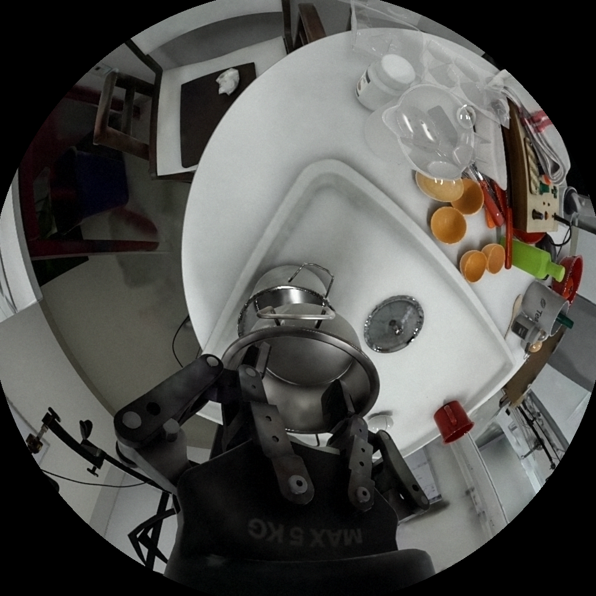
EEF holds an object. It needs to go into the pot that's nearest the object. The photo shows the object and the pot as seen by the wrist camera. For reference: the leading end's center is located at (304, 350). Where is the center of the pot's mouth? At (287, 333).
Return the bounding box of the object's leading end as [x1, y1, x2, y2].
[252, 302, 358, 386]

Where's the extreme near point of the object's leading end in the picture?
(305, 302)

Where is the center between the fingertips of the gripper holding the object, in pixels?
(298, 368)

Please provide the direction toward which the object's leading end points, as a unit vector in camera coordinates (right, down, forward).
[0.13, -0.42, 0.90]

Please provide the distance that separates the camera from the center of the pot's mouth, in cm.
19.7 cm

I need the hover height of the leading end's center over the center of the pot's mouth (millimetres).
33.8 mm

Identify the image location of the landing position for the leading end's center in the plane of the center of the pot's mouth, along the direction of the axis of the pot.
(302, 326)

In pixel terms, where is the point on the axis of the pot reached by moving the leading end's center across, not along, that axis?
(286, 358)

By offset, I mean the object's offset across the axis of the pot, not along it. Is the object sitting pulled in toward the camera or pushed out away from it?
Pulled in toward the camera, 8.2 mm.
